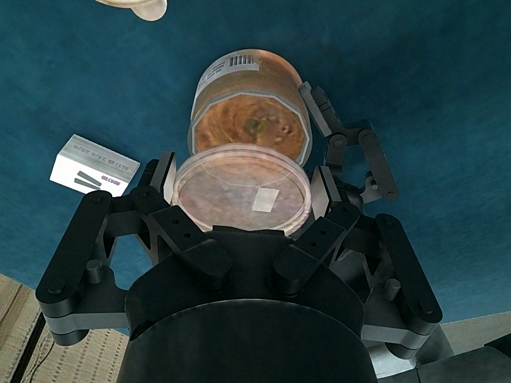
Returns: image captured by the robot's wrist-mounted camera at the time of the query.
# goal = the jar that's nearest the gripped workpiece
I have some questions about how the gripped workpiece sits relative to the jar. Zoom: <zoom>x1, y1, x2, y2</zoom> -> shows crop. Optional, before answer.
<zoom>160, 30, 400, 270</zoom>
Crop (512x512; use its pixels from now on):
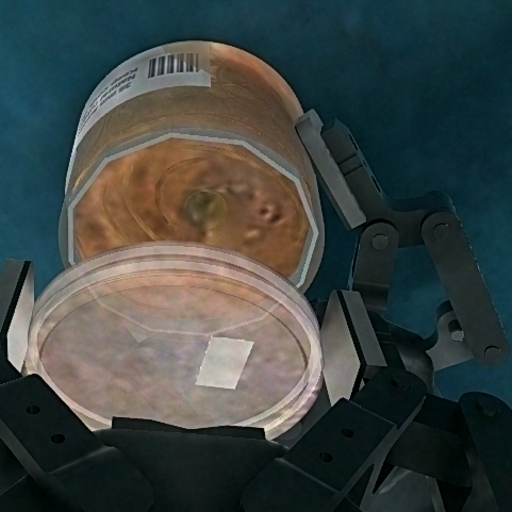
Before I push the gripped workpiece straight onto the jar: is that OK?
No. Swing the gripped workpiece's back end 4 degrees to the near side, pivoting on its leading end. Shift the gripped workpiece 4.7 mm right and 14.9 mm to the near side. Then guide it straight on.
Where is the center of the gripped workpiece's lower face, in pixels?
(174, 351)
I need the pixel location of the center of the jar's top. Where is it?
(191, 247)
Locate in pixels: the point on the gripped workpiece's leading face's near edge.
(174, 240)
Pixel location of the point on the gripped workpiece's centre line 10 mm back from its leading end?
(173, 377)
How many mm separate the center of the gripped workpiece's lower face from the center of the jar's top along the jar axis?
31.5 mm
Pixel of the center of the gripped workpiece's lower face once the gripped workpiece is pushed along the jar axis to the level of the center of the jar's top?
(176, 283)
